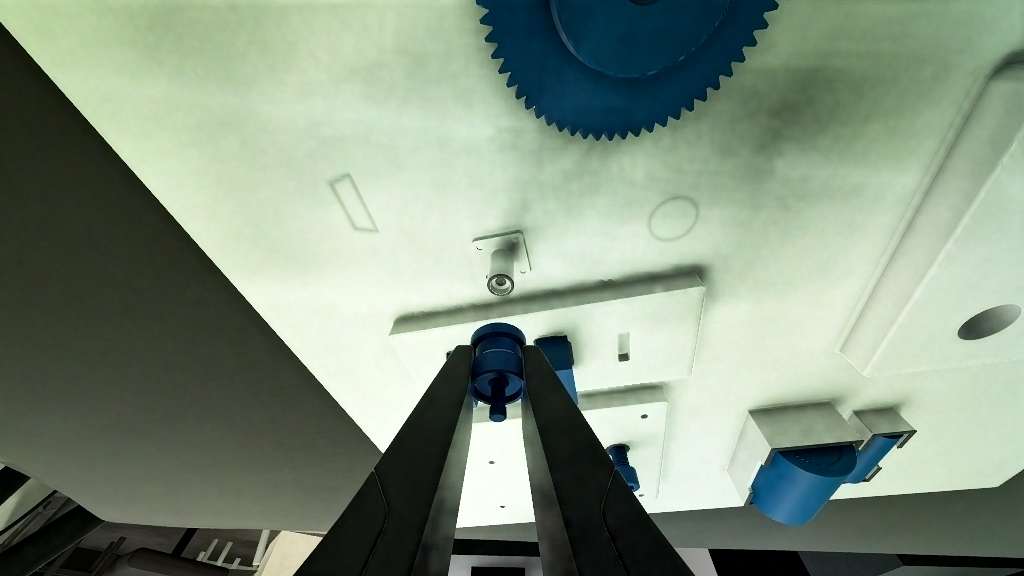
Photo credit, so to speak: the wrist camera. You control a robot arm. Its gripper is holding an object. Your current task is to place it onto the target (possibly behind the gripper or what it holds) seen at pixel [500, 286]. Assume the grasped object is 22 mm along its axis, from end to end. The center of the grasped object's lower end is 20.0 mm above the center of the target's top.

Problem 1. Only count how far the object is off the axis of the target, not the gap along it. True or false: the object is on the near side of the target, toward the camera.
False

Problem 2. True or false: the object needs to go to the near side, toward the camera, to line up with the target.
True

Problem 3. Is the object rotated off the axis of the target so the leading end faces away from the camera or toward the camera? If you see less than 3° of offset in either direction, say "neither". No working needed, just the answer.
neither
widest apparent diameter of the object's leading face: 55 px
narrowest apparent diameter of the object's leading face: 38 px
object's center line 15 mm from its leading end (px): (497, 388)
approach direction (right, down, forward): [0.00, -0.60, 0.80]
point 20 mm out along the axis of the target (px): (498, 332)
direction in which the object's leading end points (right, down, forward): [-0.02, -0.61, 0.79]
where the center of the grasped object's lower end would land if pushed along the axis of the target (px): (500, 294)
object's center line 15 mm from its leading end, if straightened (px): (496, 388)
